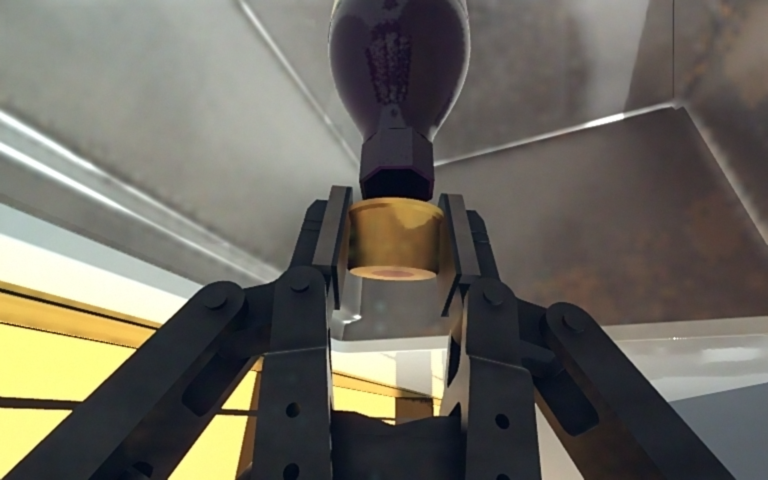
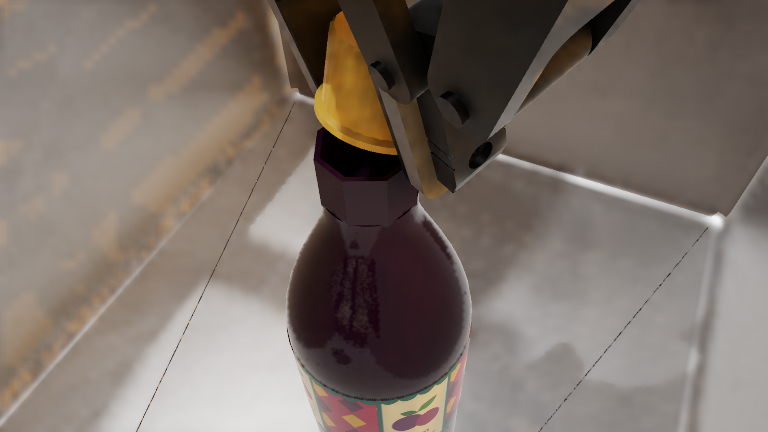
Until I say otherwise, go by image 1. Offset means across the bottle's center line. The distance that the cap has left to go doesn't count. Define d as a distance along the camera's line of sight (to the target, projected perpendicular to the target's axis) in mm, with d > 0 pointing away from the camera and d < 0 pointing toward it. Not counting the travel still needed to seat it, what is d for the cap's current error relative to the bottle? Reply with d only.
5.9
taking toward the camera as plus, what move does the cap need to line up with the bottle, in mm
+5.9 mm
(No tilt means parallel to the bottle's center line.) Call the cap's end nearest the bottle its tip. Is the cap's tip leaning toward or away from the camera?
It's leaning toward the camera.
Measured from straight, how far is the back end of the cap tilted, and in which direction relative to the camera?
14.0°, away from the camera
